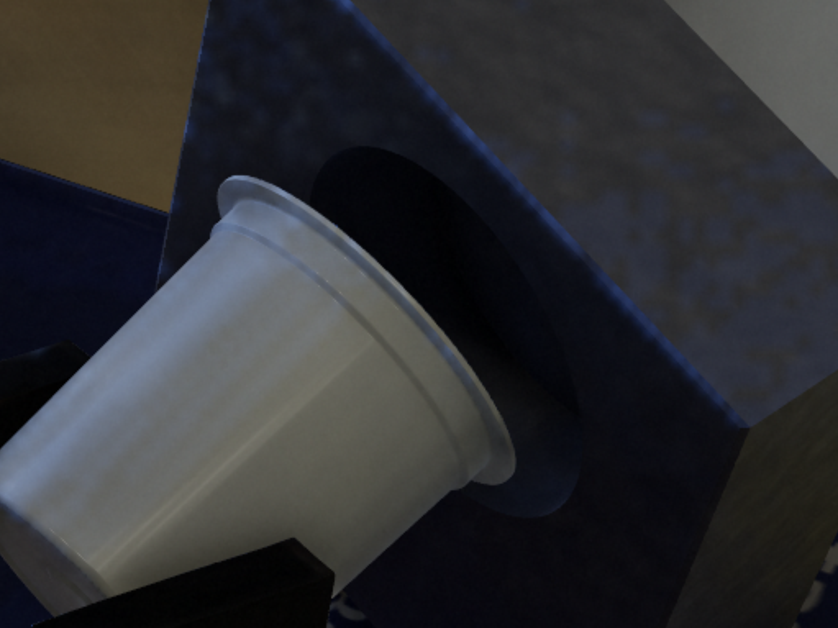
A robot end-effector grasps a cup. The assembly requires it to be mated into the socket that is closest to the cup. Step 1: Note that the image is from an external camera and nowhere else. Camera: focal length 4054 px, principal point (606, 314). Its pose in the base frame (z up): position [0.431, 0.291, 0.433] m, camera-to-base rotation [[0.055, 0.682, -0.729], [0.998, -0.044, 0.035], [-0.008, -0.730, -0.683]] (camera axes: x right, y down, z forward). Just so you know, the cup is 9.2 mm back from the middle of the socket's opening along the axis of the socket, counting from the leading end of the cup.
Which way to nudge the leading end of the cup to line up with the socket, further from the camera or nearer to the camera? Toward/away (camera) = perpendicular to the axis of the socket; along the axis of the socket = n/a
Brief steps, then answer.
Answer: Leading end at (367, 329), socket at (442, 334)
Gap along the axis ≈ 9.2 mm
Pushed straight in, it lands at (427, 292)
Its miss has a component of 9.8 px nearer to the camera
Scale that way ≈ 3.9 px/mm
Offset = 9.8 / 3.9 = 2.5 mm
So: further
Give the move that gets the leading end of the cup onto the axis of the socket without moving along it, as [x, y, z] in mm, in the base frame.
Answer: [1.7, 1.4, -5.2]
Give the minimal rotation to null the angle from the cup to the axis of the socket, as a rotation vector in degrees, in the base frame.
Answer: [-13, -10, -2]
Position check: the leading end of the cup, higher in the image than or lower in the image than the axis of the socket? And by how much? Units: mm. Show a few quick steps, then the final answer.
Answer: Leading end at (367, 329), socket at (442, 334)
Gap along the axis ≈ 9.2 mm
Pushed straight in, it lands at (427, 292)
Its miss has a component of 42.9 px toward the top of the picture
Scale that way ≈ 8.51 px/mm
Offset = 42.9 / 8.51 = 5.0 mm
So: 5.0 mm higher
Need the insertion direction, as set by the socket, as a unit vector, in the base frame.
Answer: [-0.63, 0.77, 0.00]
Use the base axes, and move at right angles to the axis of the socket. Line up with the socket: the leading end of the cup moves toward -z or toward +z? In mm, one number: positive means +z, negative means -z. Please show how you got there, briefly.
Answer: Move toward the bottom of the picture ≈ 5.0 mm, along [0.59, 0.49, -0.64]
Move further from the camera ≈ 2.5 mm, along [-0.50, -0.41, -0.77]
z: 5.0 × -0.64 + 2.5 × -0.77 = -5.1 mm
So: -5.1
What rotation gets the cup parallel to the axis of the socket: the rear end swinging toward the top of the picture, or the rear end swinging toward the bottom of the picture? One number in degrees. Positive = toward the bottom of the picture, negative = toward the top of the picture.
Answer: -12
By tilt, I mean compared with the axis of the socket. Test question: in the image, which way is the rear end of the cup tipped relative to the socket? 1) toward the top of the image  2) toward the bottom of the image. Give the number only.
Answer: 2
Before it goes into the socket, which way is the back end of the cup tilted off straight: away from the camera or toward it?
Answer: The back end is tilted 11° away from the camera.
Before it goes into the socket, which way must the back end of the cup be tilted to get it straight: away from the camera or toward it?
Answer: The back end must be tilted 11° toward the camera.
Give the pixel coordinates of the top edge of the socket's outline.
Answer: (330, 153)
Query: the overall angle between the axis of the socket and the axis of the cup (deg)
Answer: 16
